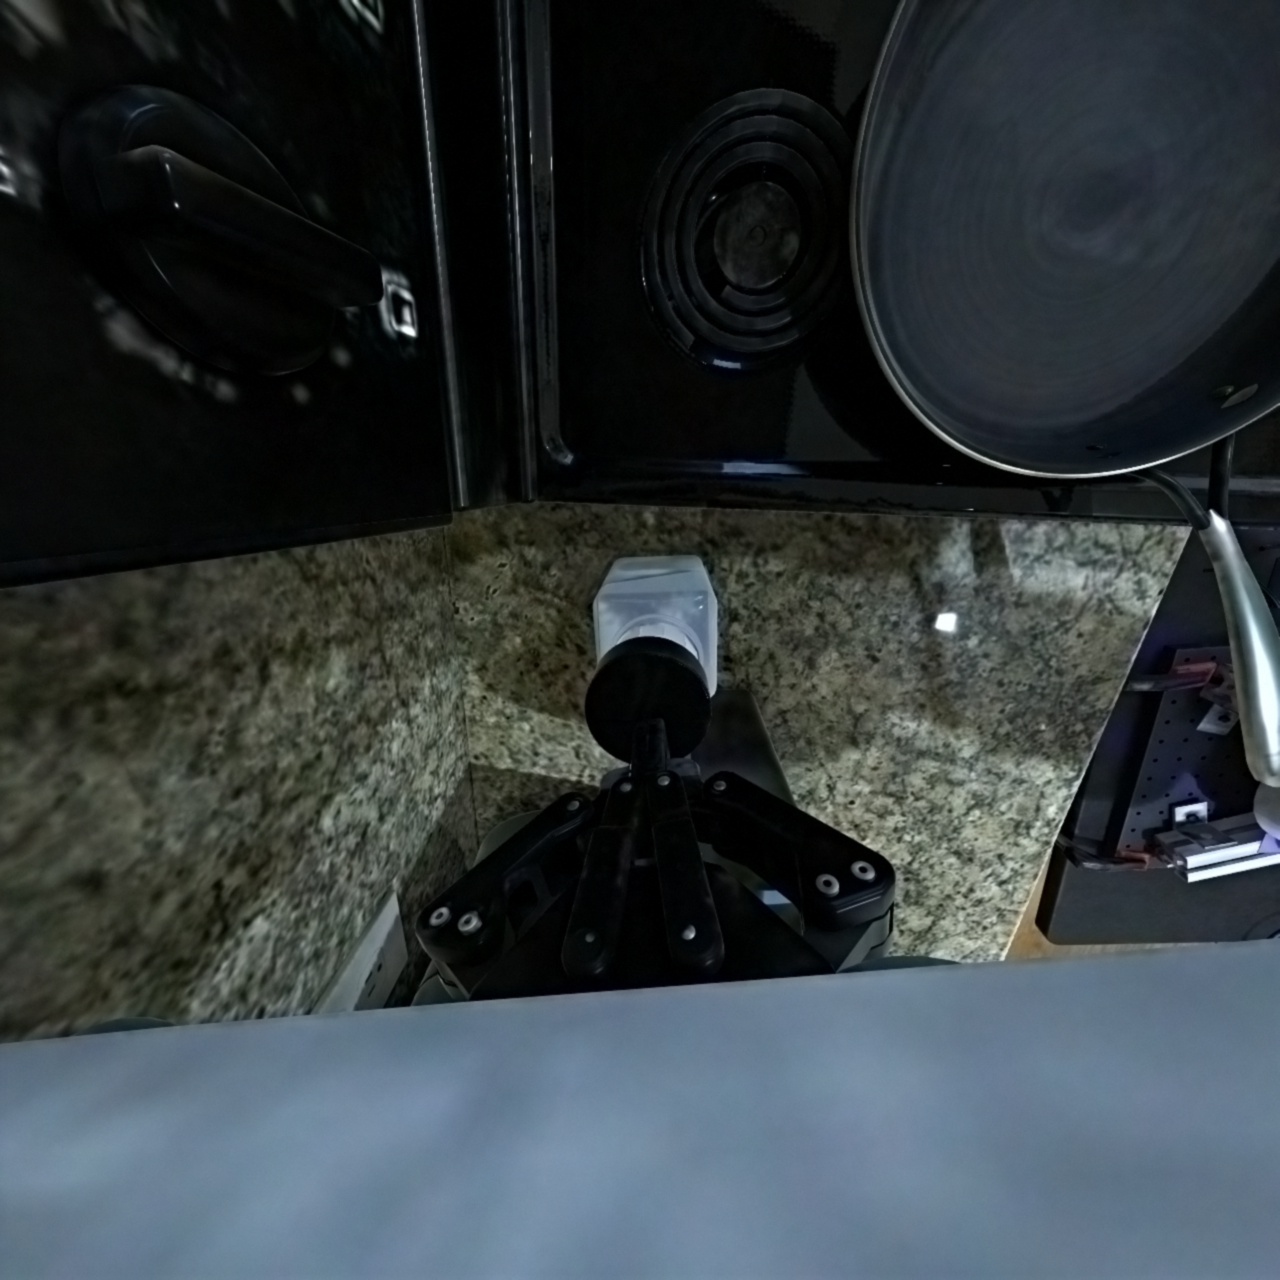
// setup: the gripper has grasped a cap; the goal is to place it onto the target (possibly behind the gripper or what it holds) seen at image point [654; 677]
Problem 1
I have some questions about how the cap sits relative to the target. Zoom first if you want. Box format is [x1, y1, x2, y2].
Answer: [530, 560, 760, 790]
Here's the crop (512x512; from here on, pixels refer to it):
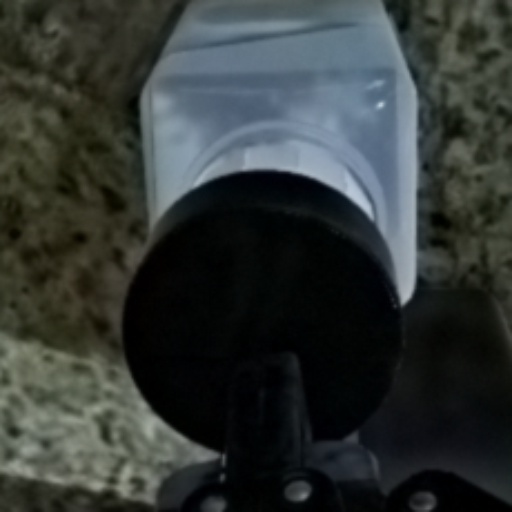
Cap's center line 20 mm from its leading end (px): (260, 337)
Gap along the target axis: 31 mm
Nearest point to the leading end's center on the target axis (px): (274, 322)
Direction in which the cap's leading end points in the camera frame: [0.07, -0.34, 0.94]

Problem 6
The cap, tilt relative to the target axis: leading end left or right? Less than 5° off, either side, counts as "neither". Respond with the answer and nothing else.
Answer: neither

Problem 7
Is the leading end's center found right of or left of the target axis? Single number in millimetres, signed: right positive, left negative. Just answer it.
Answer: -2

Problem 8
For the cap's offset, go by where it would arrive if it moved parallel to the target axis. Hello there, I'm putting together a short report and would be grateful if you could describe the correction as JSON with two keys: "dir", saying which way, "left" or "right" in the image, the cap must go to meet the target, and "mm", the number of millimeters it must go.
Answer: {"dir": "right", "mm": 2}
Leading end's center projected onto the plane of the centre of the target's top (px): (270, 233)

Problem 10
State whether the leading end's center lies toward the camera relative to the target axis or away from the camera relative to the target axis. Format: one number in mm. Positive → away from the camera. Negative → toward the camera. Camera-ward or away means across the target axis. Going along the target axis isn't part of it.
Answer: -7

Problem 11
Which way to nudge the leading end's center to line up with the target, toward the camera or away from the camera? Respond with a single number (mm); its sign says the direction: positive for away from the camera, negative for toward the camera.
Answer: +7
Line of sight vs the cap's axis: 26°
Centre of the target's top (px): (277, 261)
